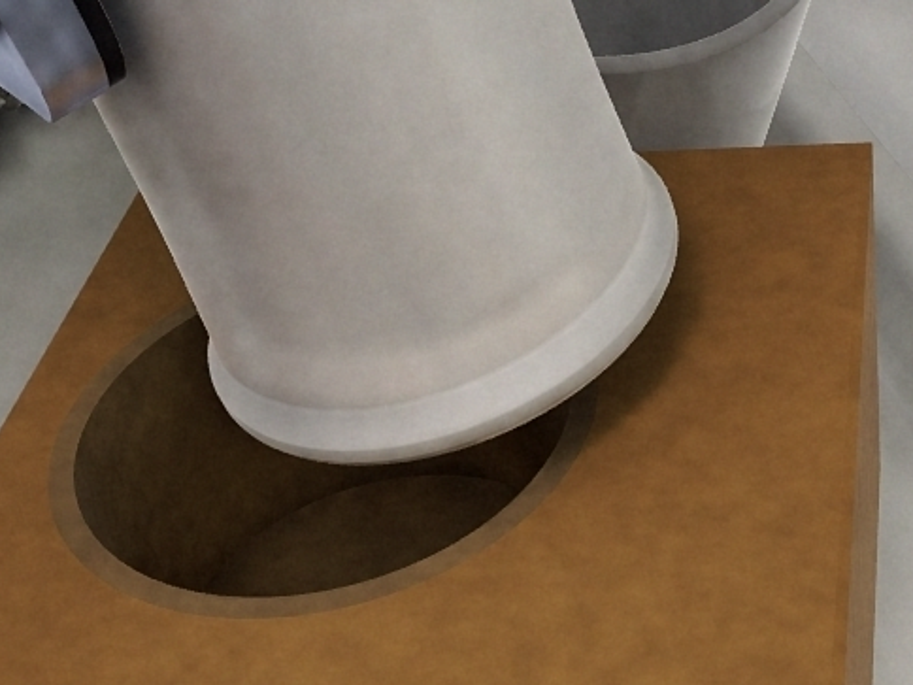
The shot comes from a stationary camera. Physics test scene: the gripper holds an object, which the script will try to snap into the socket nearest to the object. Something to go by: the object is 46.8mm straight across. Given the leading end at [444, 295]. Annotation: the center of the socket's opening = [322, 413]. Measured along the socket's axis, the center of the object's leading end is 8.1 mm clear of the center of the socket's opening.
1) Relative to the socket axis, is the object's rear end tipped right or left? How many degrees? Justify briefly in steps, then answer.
Leading end at [444, 295]
30 mm back along its center line: [323, 20]
If it were straight, that would be at [374, 5]
The difference has a component of 52.9 px left
At about 11.95 px/mm, that's 52.9 / 11.95 = 4.4 mm
Its rear end leans asin(4.4 / 30) = 8° that way, so its leading end points right
Answer: Left, 8°
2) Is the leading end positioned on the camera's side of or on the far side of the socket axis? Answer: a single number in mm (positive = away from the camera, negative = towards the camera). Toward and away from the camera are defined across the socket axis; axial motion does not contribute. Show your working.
Leading end at [444, 295], socket at [322, 413]
Gap along the axis ≈ 8.1 mm
Pushed straight in, it lands at [460, 360]
Its miss has a component of 14.4 px away from the camera
Scale that way ≈ 6.2 px/mm
Offset = 14.4 / 6.2 = 2.3 mm
Answer: 2.3
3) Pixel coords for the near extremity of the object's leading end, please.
[494, 441]
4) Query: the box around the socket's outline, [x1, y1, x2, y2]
[75, 263, 571, 597]
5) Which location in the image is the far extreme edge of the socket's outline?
[291, 276]
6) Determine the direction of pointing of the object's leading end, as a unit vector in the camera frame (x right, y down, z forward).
[0.28, 0.67, 0.69]
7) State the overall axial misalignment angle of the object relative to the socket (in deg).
9°
